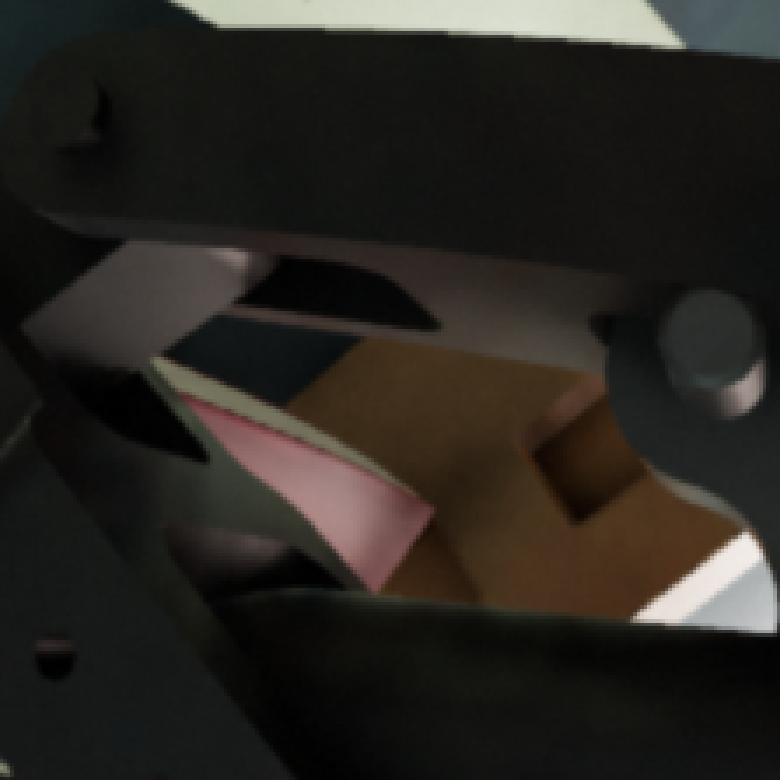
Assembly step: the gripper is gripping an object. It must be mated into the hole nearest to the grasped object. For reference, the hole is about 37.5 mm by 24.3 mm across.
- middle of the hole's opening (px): [383, 606]
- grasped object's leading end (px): [352, 552]
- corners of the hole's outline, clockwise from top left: [292, 612], [426, 506], [484, 599], [340, 706]
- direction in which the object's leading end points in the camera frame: [0.55, 0.23, 0.80]
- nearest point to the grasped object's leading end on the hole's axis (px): [334, 588]
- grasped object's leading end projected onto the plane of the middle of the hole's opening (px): [400, 573]
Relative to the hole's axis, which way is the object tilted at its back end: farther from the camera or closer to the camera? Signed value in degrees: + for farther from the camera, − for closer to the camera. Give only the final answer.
-1.6
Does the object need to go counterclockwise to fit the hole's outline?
No
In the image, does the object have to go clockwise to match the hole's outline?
Yes.
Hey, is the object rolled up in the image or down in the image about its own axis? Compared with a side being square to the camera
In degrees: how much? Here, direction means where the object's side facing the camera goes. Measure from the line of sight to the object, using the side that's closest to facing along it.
down, 14.8 degrees
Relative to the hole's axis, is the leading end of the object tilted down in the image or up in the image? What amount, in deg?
up, 0.5 degrees
